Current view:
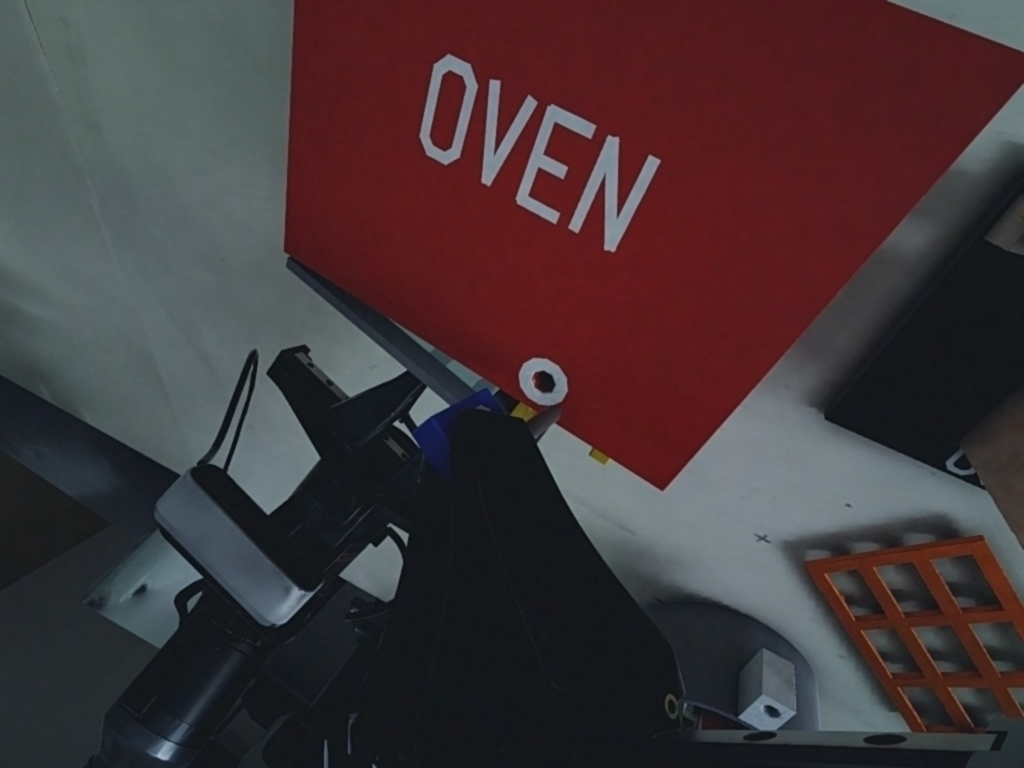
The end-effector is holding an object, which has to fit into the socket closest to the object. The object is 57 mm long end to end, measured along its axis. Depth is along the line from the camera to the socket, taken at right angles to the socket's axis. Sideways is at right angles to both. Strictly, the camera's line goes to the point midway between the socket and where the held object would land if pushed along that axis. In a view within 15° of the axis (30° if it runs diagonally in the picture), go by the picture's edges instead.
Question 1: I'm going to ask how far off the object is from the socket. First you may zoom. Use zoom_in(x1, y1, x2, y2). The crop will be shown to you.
zoom_in(500, 330, 620, 450)
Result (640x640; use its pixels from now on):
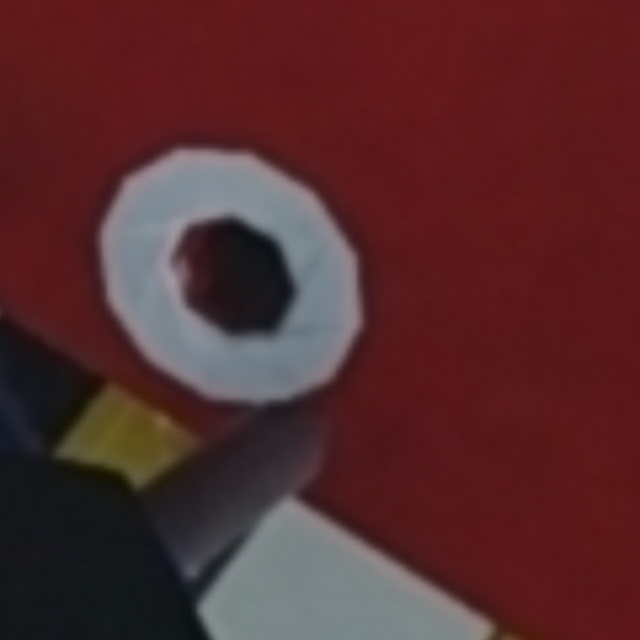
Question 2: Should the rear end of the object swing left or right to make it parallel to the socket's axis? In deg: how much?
9° right
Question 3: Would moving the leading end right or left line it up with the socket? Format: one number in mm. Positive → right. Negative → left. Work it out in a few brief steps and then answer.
Leading end at (317, 417), socket at (227, 279)
Gap along the axis ≈ 12.9 mm
Pushed straight in, it lands at (383, 330)
Its miss has a component of 152.6 px right
Scale that way ≈ 14.05 px/mm
Offset = 152.6 / 14.05 = 10.9 mm
=> -10.9
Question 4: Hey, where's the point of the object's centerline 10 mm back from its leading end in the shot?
(244, 471)
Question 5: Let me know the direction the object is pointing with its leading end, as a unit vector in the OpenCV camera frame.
[0.54, -0.30, 0.79]
